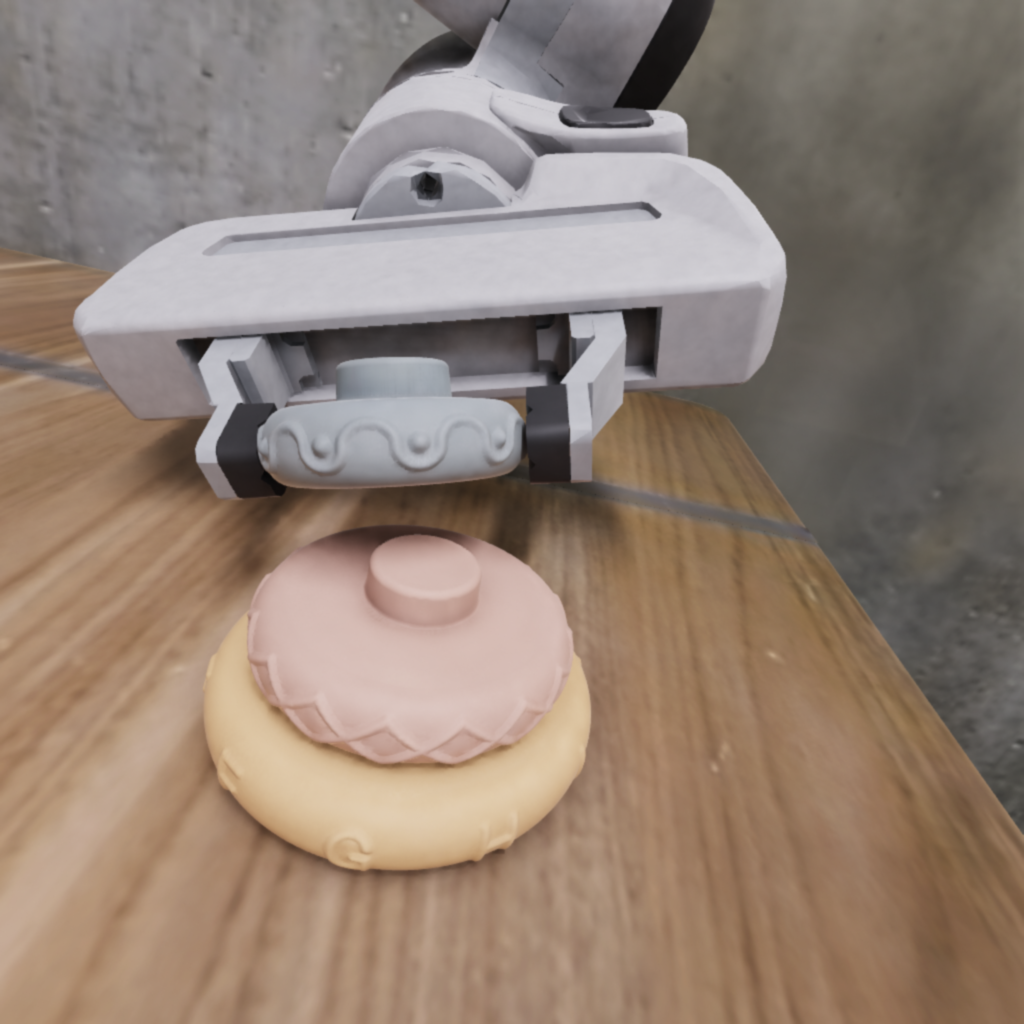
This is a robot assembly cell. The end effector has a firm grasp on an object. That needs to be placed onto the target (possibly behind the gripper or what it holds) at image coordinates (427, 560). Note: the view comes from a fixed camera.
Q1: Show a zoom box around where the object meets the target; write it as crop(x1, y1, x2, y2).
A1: crop(200, 310, 540, 650)
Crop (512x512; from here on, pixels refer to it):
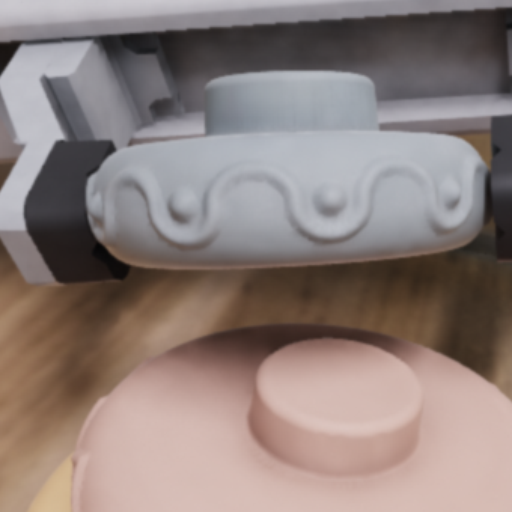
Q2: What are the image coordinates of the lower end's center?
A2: (301, 253)
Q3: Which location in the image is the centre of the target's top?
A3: (342, 377)
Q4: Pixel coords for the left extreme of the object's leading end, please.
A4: (120, 263)
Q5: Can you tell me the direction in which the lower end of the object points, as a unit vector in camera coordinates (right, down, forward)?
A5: [0.04, 0.99, 0.13]
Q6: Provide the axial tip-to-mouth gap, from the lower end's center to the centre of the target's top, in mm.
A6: 13
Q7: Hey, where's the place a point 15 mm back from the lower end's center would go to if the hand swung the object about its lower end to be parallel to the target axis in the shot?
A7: (313, 164)
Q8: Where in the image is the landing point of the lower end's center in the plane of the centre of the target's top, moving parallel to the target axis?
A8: (292, 324)
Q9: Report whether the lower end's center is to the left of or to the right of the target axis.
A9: left
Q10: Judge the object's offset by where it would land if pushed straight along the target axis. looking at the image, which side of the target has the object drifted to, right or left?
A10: left
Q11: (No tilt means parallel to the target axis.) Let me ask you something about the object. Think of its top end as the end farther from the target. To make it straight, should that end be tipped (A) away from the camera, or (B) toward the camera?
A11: B
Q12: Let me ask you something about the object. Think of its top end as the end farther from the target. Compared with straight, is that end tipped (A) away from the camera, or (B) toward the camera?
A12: A
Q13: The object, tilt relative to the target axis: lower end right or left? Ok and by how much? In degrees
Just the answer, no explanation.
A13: 12 deg right
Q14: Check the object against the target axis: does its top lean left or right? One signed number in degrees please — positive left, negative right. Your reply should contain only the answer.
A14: 12
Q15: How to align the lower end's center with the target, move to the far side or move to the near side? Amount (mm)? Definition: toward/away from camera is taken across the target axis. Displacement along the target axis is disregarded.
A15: 14 mm to the near side
